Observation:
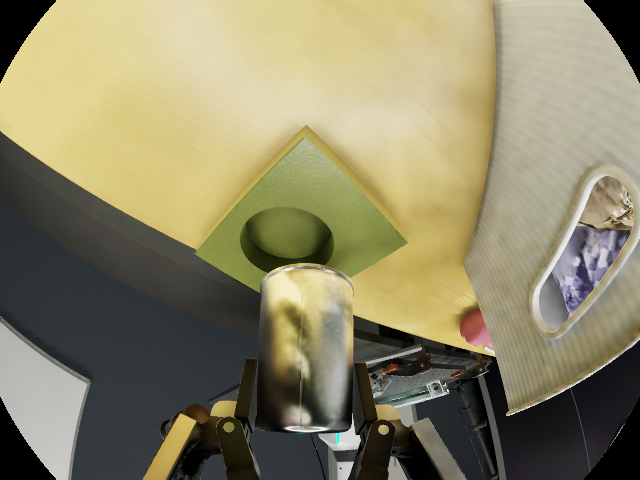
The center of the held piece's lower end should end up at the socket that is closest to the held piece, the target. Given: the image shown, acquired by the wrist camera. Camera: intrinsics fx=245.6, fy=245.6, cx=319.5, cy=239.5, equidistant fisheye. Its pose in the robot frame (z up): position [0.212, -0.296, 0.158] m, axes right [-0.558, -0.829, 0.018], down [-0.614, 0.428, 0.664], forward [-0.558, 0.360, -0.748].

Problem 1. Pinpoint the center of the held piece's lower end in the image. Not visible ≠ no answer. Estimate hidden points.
[307, 292]
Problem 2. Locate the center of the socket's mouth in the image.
[286, 246]
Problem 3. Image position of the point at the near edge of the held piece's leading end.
[311, 263]
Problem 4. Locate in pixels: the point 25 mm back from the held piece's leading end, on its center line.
[306, 325]
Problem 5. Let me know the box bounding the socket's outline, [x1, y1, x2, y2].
[240, 206, 334, 277]
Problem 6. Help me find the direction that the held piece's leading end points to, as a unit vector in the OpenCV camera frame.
[-0.01, -0.72, 0.70]
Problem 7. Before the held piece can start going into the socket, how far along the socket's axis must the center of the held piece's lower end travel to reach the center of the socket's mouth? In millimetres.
31.3 mm
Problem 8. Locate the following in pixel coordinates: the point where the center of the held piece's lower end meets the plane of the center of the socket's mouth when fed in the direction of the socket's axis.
[307, 259]
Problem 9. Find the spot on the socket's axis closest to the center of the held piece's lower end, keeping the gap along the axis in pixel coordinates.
[282, 279]
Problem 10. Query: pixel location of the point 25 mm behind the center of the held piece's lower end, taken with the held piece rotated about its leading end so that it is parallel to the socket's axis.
[306, 324]
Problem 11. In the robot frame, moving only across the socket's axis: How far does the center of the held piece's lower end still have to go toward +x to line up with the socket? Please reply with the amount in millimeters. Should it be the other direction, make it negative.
+20.5
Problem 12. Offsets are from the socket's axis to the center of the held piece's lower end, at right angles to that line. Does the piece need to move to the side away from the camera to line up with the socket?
No
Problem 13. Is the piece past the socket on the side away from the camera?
Yes
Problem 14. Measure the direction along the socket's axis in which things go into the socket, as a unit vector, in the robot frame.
[0.00, 0.00, -1.00]
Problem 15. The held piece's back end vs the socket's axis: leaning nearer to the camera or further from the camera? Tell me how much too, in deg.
further, 4 degrees
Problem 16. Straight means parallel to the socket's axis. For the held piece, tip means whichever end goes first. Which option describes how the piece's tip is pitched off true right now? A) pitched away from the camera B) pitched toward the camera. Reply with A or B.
B
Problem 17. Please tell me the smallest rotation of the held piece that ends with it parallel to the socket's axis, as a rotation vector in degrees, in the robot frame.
[3, 3, 0]
